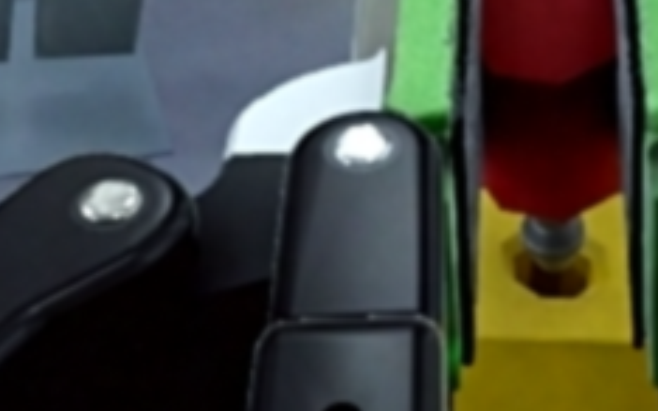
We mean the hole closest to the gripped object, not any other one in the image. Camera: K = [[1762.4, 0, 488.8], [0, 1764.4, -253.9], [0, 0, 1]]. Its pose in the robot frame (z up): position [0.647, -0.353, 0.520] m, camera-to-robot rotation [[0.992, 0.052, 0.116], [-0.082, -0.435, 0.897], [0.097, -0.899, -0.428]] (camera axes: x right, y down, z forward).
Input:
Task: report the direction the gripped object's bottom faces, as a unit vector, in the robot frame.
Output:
[0.16, 0.20, -0.97]

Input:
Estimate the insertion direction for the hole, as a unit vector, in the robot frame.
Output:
[0.00, 0.00, -1.00]

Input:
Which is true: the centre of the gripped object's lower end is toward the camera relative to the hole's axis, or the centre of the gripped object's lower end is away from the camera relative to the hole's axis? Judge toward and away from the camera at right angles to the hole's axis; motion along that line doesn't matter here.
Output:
Toward

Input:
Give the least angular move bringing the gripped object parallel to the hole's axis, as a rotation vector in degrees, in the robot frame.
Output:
[-11, 9, 0]

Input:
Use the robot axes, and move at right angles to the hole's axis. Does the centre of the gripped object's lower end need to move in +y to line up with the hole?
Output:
Yes

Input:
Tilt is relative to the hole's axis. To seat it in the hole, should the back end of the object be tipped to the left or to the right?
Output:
right

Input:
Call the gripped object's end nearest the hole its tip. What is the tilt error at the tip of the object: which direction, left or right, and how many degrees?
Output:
Right, 6°

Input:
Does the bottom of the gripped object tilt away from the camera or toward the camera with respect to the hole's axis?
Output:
Away
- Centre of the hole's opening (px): [555, 260]
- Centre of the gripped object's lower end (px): [554, 259]
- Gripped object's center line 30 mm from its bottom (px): [547, 74]
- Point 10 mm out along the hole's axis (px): [565, 189]
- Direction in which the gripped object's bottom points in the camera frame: [0.05, 0.79, 0.61]
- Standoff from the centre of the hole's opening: 2 mm
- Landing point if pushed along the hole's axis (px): [552, 272]
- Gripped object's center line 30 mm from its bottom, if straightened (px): [586, 33]
